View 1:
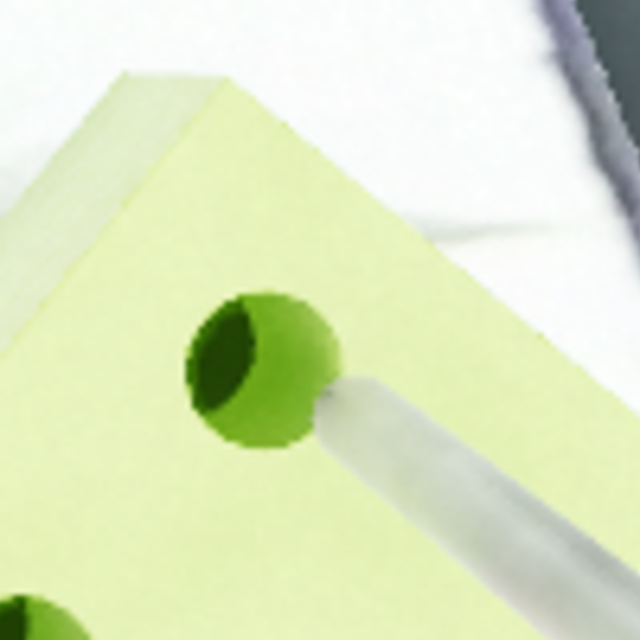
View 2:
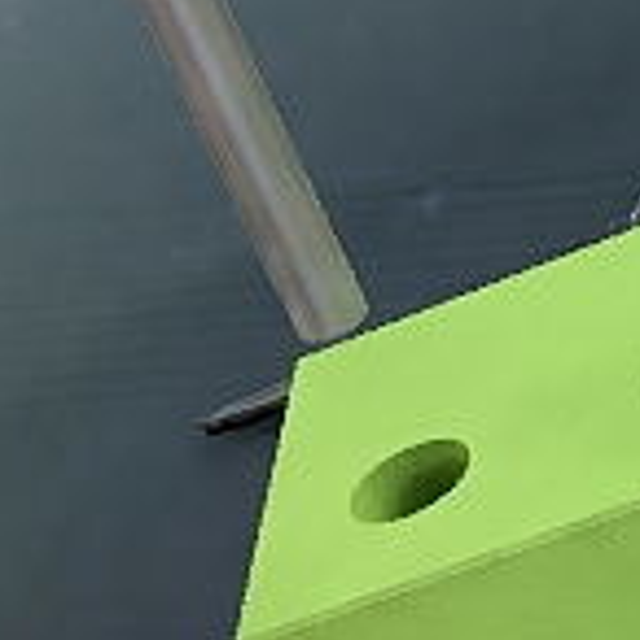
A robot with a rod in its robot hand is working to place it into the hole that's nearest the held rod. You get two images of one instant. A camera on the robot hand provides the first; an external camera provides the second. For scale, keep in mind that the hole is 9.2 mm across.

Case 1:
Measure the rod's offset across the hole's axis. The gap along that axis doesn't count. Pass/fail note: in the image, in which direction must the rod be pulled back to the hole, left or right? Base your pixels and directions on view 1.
Left

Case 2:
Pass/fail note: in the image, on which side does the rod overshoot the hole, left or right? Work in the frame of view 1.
Right

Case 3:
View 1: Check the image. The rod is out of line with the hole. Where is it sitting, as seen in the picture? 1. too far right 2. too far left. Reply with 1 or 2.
1

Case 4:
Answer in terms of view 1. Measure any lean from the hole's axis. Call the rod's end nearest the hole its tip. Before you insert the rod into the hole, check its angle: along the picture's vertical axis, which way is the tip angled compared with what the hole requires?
Up

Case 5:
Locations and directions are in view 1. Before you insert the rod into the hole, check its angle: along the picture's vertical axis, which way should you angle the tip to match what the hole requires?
Down

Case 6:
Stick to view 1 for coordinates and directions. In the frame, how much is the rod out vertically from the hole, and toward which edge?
2.2 mm, toward the bottom edge
